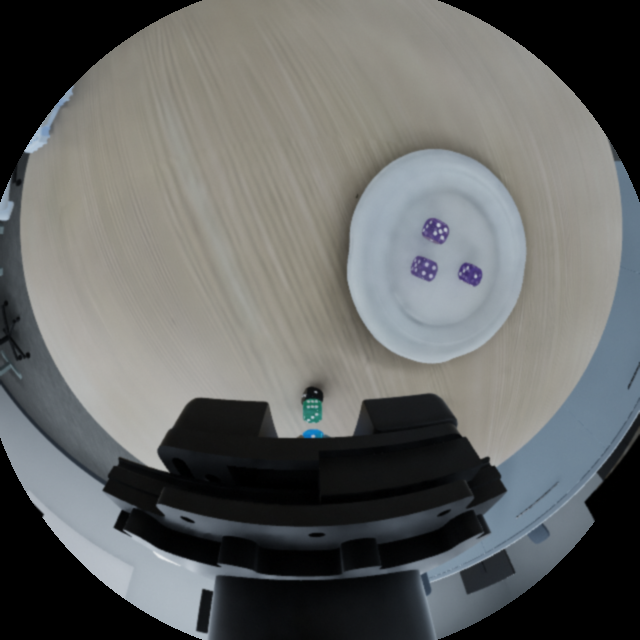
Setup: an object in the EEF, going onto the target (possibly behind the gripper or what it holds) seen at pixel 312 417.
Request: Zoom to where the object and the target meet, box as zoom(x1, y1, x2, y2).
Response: zoom(260, 380, 360, 480)
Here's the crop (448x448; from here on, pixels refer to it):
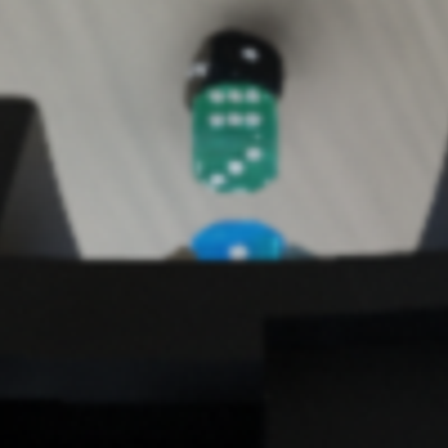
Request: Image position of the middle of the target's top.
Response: (235, 167)
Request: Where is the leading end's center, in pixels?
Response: (237, 246)
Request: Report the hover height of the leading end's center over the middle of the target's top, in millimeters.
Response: 15 mm
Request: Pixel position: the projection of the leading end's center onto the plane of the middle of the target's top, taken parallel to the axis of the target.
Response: (235, 181)
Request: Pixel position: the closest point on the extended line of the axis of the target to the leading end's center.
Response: (238, 232)
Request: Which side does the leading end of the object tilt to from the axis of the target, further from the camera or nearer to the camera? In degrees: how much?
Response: Nearer, 1°
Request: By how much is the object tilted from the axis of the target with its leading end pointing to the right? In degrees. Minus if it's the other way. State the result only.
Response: 0
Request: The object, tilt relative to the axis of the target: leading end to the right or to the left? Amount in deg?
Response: 0°
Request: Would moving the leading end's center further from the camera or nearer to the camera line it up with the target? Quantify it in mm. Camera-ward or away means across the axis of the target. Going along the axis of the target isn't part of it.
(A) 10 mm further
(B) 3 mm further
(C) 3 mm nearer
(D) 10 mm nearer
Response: C
